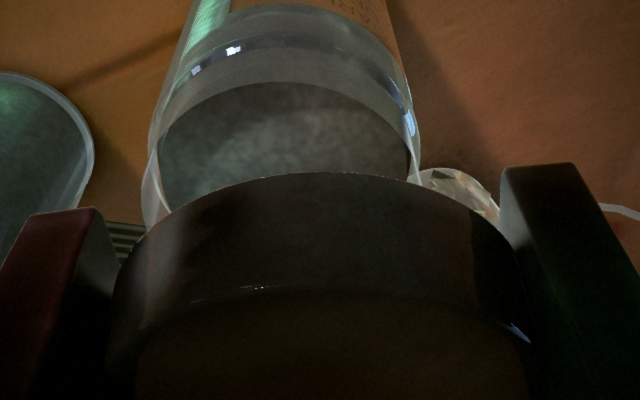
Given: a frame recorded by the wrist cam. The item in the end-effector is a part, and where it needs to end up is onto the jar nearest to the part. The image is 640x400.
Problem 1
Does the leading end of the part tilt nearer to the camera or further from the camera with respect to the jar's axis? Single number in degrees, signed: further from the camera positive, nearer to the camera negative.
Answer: -11

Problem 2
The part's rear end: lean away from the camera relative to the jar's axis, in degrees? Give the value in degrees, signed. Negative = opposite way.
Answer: 11

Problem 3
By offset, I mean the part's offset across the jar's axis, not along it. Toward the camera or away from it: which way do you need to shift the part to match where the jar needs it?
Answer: Away

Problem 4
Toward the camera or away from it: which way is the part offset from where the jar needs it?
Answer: Toward
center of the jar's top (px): [284, 178]
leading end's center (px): [321, 318]
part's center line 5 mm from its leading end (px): [322, 357]
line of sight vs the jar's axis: 32 degrees
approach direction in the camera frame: [-0.02, -0.56, 0.83]
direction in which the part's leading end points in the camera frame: [-0.02, -0.70, 0.71]
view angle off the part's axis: 54 degrees
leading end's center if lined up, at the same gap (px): [278, 338]
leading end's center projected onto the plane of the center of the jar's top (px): [316, 161]
